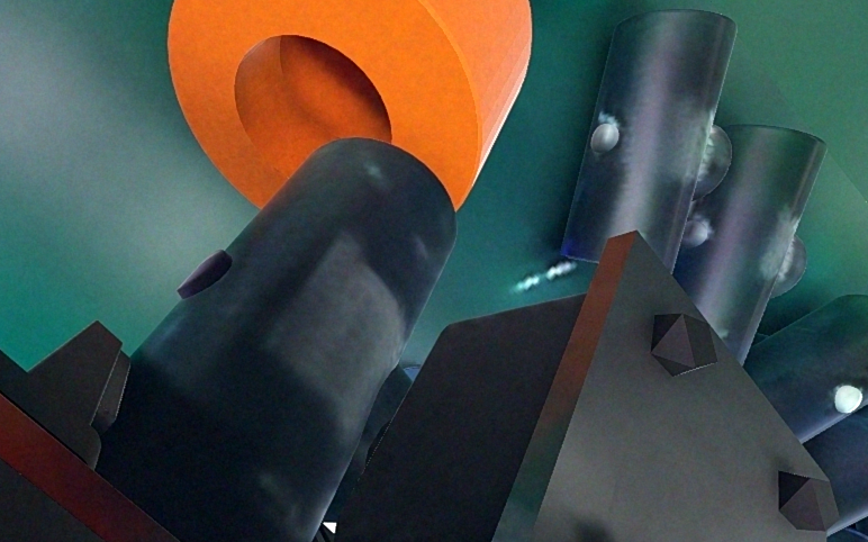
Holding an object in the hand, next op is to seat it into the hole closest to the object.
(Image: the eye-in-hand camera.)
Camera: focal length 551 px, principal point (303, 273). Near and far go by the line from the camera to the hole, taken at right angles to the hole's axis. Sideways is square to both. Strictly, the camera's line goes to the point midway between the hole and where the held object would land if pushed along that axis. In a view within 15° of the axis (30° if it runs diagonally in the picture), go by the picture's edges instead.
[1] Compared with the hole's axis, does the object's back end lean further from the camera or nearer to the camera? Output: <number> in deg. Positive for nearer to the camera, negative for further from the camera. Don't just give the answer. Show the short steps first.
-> If it were straight, the object would be seen about 47° from end-on
It's seen about 43° from end-on
Its back end leans 47 - 43 = 4° nearer to the camera, so its leading end points further from the camera
=> 4
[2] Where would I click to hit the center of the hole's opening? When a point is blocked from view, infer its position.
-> (309, 121)
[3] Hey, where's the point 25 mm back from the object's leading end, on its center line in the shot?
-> (336, 268)
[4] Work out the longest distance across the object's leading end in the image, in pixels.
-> 170
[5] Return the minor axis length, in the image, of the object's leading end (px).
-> 127
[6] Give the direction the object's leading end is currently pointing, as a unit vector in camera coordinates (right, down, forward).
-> [0.46, -0.64, 0.61]
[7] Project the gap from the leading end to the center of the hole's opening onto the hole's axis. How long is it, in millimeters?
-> 17.4 mm
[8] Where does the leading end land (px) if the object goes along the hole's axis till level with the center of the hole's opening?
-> (397, 174)
